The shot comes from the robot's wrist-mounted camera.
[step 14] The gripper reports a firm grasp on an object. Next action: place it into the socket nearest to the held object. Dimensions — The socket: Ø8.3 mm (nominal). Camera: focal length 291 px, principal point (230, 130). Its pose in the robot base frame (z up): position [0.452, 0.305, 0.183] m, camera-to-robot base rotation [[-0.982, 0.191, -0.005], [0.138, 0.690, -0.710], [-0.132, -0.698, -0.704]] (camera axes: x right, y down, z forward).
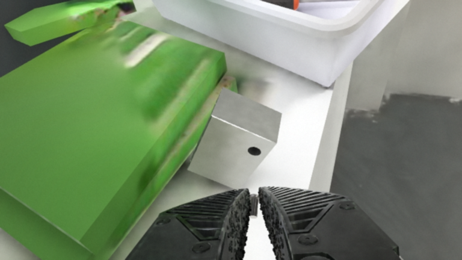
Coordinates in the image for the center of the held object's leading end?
(254, 196)
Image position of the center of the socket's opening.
(254, 151)
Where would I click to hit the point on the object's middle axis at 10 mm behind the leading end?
(253, 215)
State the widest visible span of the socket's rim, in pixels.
14
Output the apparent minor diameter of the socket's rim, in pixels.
8
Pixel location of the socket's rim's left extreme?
(247, 149)
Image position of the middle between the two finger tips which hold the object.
(255, 202)
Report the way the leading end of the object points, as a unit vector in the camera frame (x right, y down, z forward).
[0.11, -0.78, 0.62]
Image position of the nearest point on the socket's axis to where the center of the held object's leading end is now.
(242, 201)
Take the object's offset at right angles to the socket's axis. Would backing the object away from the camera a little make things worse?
No
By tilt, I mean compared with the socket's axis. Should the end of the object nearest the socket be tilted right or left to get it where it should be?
right
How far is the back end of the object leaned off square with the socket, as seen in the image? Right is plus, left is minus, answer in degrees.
7°
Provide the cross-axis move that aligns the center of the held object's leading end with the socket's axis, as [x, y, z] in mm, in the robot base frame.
[6.6, -2.6, -7.5]
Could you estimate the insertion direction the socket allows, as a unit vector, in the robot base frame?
[-0.37, -0.93, 0.00]
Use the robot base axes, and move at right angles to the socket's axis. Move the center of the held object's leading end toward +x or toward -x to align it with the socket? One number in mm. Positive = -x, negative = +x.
-7
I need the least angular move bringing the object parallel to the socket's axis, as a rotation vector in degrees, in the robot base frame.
[5, -2, -6]
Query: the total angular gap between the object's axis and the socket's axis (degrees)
8
